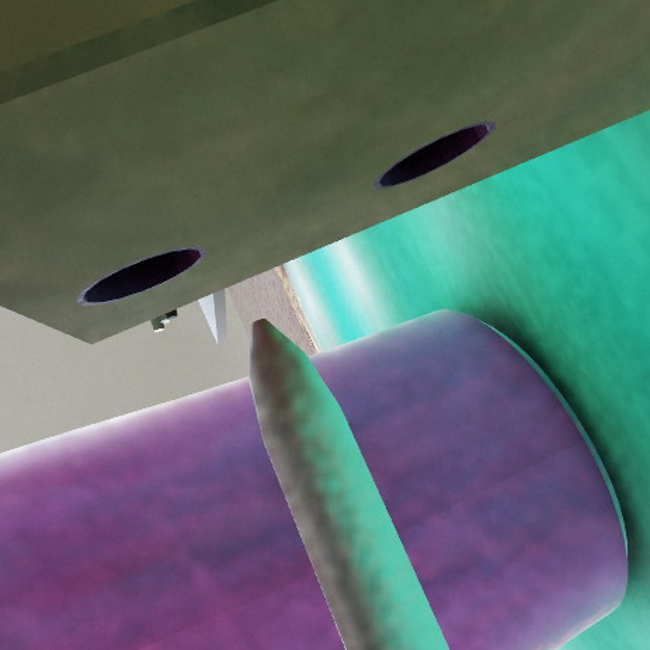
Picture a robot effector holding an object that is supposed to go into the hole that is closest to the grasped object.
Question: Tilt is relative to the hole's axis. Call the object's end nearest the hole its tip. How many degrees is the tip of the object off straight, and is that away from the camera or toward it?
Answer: 13°, away from the camera
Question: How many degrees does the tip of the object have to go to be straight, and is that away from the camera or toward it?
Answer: 13°, toward the camera
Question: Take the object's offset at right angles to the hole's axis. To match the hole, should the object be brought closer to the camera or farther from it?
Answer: Closer
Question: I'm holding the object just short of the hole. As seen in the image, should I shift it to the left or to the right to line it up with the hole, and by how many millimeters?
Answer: To the left, 6.2 mm
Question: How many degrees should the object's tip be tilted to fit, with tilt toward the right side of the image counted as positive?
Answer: -2°
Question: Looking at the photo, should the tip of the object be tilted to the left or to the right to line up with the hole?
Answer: To the left.
